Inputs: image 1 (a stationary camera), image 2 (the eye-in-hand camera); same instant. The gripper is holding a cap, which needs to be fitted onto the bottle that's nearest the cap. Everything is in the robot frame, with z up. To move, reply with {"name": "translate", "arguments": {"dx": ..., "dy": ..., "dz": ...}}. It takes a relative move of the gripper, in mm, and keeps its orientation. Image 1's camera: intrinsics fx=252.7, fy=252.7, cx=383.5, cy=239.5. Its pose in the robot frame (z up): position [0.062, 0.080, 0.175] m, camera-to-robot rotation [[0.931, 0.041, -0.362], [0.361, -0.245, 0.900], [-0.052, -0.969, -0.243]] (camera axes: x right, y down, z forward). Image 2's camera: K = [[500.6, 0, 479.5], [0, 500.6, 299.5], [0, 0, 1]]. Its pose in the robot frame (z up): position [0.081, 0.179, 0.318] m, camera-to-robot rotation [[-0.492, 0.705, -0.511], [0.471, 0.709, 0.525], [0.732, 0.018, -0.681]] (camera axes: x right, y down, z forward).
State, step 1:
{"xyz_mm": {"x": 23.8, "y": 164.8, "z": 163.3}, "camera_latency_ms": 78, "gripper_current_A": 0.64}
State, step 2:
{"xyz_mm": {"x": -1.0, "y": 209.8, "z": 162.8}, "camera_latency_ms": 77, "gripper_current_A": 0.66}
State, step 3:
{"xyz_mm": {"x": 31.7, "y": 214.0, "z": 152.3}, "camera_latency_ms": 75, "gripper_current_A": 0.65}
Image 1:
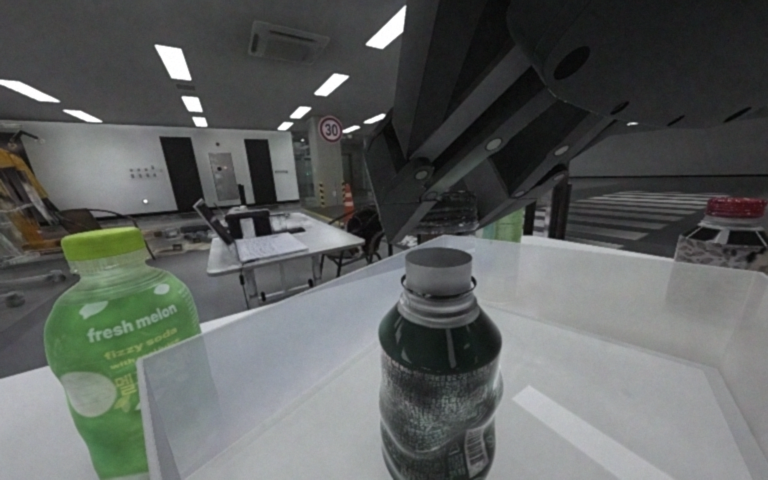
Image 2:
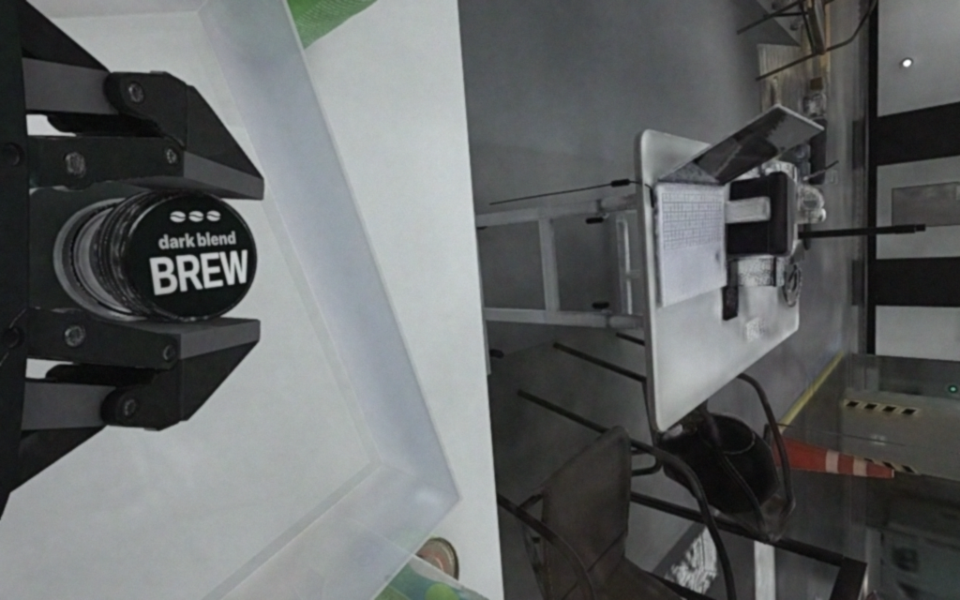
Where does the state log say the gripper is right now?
{"x": 31.7, "y": 214.0, "z": 152.3}
